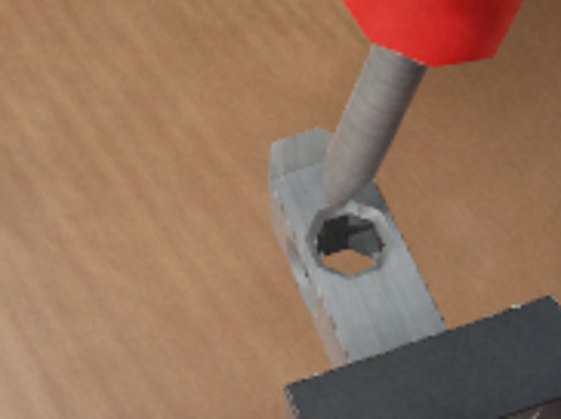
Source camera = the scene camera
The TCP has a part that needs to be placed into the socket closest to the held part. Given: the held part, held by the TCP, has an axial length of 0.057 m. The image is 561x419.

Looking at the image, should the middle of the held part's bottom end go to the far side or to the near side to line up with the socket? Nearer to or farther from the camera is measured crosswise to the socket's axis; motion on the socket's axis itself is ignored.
near side

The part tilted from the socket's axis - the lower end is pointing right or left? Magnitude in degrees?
left, 15 degrees

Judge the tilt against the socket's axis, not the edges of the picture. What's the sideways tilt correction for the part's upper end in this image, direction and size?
Left, 15°

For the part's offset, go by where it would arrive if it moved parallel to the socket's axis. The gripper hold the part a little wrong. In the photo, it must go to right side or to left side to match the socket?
Right side

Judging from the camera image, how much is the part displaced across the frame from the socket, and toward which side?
2 mm toward the left

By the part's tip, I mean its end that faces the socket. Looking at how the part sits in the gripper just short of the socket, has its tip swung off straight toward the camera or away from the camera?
Its tip has swung 14° toward the camera.

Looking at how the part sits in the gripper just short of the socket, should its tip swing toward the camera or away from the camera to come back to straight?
Its tip should swing 14° away from the camera.
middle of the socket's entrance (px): (349, 239)
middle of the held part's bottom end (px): (334, 200)
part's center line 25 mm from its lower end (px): (412, 29)
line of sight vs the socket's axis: 27 degrees
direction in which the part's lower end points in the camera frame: [-0.16, 0.66, 0.74]
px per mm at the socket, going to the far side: 8.2
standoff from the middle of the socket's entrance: 5 mm
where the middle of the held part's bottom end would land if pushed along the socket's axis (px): (334, 221)
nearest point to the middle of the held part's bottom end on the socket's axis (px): (350, 219)
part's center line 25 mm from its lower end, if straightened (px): (339, 69)
